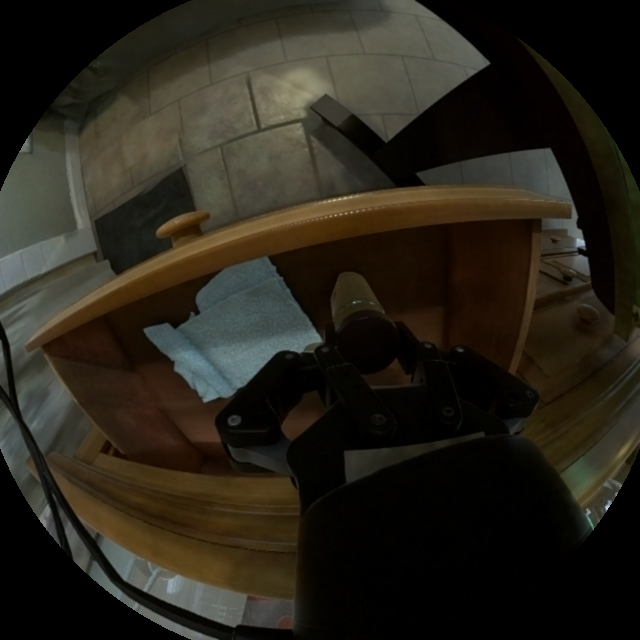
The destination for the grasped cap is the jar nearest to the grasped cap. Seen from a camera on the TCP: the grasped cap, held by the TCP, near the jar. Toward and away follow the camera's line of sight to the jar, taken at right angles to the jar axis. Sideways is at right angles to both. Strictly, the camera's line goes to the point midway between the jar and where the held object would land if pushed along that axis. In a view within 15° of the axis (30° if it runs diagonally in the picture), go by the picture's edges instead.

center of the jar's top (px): (363, 333)
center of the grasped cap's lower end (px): (365, 339)
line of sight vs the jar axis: 32°
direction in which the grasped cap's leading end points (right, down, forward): [0.00, -0.42, 0.91]
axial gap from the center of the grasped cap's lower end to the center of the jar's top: 9.4 mm
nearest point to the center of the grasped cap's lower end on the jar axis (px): (365, 340)
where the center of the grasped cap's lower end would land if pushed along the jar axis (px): (363, 332)
